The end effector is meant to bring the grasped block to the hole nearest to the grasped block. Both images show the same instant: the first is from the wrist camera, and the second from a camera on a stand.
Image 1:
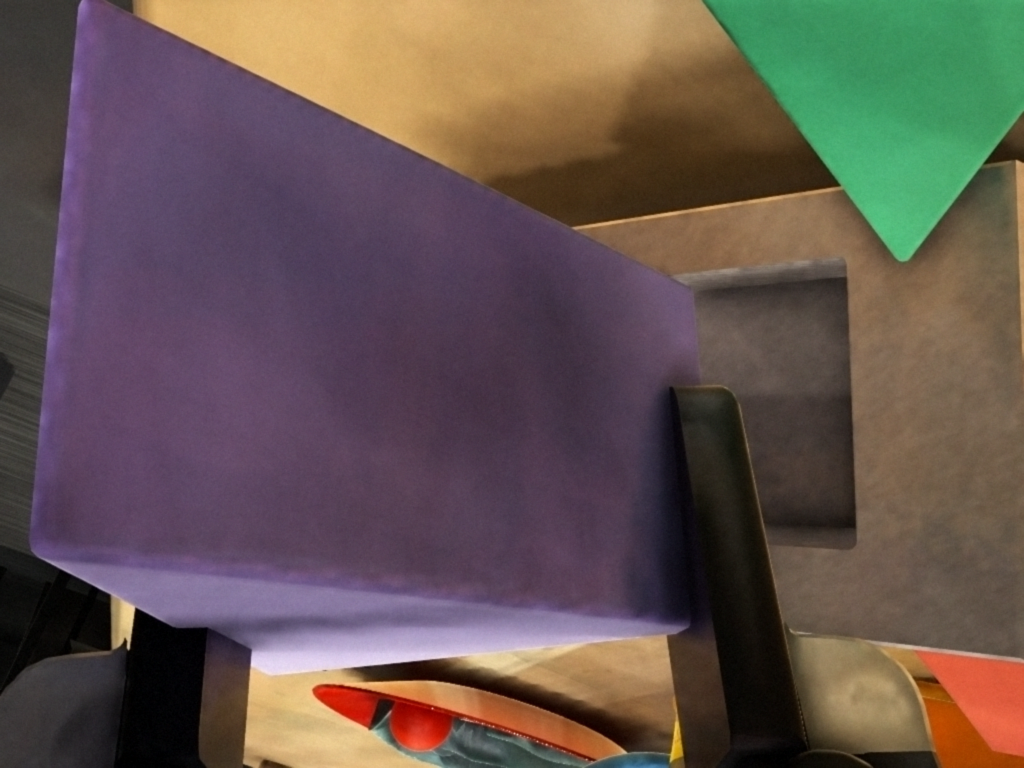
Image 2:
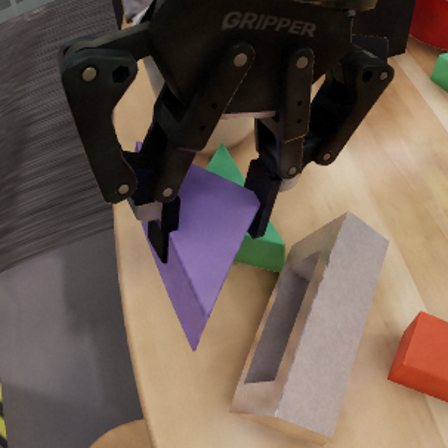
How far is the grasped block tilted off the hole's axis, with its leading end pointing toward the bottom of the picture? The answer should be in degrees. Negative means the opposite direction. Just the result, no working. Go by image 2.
-5.0
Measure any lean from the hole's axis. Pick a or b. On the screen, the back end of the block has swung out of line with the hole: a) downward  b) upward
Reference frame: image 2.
a
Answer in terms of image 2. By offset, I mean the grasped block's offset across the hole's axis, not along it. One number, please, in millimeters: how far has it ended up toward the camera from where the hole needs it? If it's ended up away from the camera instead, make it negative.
+9.6 mm
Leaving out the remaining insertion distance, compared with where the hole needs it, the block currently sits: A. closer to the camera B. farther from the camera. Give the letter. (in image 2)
A
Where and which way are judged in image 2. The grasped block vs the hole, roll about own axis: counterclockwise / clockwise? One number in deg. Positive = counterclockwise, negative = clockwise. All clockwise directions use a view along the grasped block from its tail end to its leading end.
11.0
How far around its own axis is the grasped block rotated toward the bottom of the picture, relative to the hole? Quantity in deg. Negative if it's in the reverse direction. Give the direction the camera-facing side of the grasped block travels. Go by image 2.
-11.0
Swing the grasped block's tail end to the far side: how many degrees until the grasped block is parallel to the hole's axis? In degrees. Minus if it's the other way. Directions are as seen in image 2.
-10.6
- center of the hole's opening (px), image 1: (619, 407)
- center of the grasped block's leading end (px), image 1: (459, 503)
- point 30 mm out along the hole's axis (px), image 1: (488, 411)
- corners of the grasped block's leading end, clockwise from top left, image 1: (278, 417), (697, 284), (728, 630), (271, 676)
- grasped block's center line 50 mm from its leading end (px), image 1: (101, 437)
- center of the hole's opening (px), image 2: (281, 316)
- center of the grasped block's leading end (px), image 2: (228, 271)
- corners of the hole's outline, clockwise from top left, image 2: (287, 267), (322, 248), (274, 381), (243, 383)
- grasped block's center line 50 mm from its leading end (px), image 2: (137, 231)
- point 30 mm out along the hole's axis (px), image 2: (233, 290)
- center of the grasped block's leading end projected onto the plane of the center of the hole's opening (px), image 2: (293, 307)
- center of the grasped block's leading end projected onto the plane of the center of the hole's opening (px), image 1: (636, 483)
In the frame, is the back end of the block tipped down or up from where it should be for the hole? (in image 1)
up
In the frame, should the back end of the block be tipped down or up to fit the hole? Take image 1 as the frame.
down
